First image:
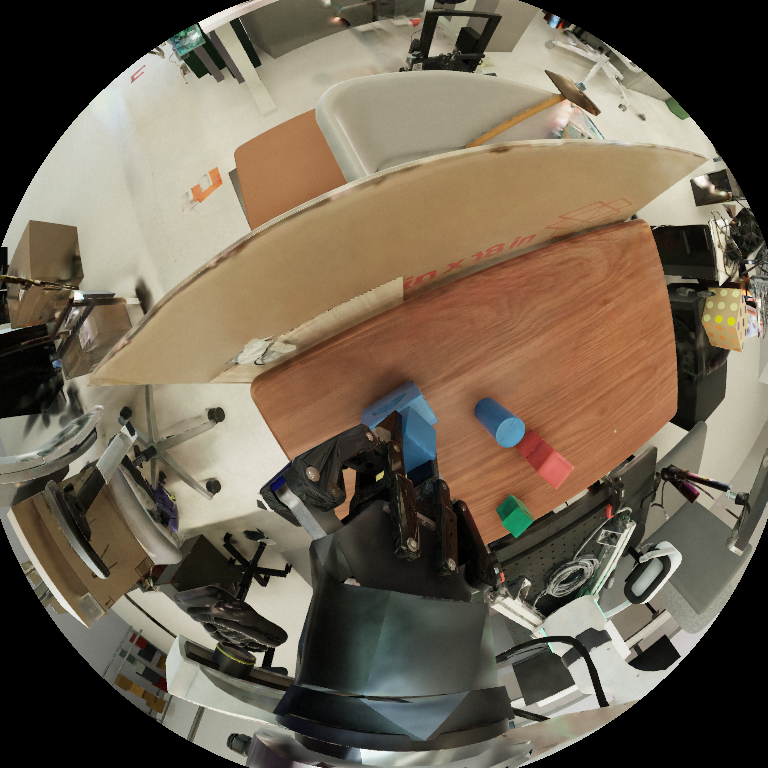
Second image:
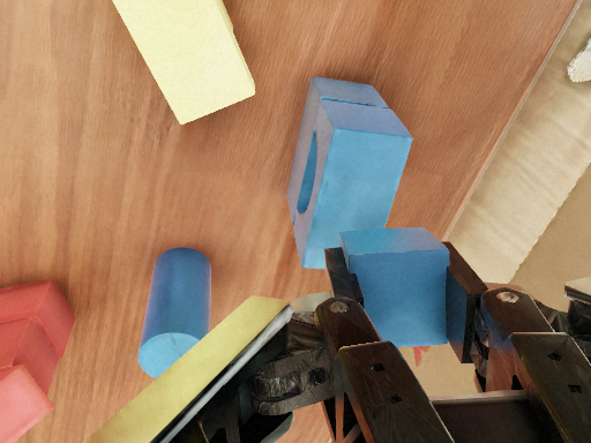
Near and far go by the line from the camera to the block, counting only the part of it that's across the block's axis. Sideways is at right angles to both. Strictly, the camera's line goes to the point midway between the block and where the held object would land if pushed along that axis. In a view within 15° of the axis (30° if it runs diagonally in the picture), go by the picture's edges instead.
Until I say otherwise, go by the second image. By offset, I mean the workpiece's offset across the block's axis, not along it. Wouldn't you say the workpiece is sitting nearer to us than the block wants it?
No

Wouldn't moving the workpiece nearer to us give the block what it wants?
Yes

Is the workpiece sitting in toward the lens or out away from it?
out

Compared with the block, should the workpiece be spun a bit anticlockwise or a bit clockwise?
clockwise

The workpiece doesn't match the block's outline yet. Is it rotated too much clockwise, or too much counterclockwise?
It's rotated too much counterclockwise.

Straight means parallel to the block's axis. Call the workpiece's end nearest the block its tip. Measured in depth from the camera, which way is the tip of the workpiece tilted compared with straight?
Away from the camera

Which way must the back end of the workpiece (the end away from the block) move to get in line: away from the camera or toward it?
Away from the camera

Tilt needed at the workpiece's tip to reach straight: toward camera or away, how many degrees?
Toward, 21°
